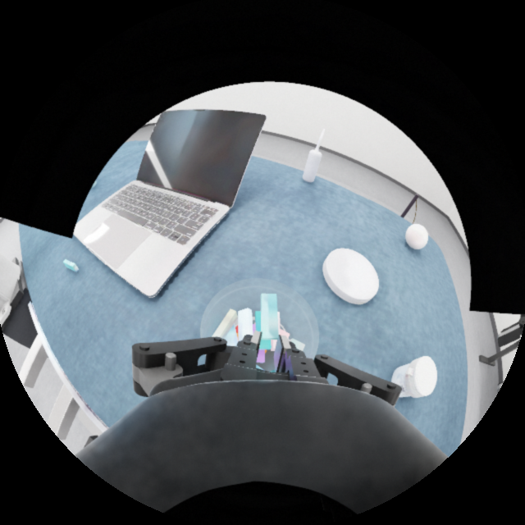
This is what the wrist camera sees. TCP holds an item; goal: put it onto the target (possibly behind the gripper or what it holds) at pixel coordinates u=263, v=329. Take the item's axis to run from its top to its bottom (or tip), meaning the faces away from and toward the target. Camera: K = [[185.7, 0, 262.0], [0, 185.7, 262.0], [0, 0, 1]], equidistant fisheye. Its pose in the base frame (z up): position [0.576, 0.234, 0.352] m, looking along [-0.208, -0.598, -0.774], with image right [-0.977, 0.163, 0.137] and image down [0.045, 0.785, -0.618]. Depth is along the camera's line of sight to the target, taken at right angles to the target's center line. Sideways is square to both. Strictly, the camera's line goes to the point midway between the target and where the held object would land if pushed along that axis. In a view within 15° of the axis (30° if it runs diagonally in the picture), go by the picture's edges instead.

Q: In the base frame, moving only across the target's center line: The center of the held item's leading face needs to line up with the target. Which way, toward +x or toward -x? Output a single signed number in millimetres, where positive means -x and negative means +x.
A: -1.3
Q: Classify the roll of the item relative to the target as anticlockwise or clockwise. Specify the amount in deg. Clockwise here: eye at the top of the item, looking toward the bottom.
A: Clockwise, 2°
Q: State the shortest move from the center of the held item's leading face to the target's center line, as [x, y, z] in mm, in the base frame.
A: [1.3, 1.9, 0.0]
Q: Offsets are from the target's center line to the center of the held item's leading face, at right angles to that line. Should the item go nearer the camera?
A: Yes
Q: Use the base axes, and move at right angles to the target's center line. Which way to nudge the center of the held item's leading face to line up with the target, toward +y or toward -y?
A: +y
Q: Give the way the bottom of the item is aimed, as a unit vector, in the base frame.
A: [-0.06, -0.08, -1.00]
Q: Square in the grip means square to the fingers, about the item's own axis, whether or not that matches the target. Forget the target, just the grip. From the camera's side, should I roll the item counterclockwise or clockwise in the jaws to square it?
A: clockwise
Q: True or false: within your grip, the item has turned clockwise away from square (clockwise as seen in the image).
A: False
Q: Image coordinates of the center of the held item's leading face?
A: (268, 317)
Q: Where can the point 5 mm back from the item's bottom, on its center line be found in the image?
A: (269, 315)
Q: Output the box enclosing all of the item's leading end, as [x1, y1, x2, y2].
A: [260, 296, 277, 339]
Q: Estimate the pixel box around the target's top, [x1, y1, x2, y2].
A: [255, 310, 271, 348]
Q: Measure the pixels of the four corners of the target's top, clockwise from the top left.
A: (255, 310), (268, 311), (271, 348), (257, 348)
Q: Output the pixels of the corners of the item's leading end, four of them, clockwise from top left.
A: (260, 296), (275, 296), (277, 339), (261, 339)
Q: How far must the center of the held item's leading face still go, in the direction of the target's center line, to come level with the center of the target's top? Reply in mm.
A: Unclear at this size: probably 16 to 37 mm. A closer look would help.
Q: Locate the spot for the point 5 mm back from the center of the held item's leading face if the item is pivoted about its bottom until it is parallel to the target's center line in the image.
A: (269, 315)
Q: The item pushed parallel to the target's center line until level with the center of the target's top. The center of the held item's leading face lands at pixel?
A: (264, 327)
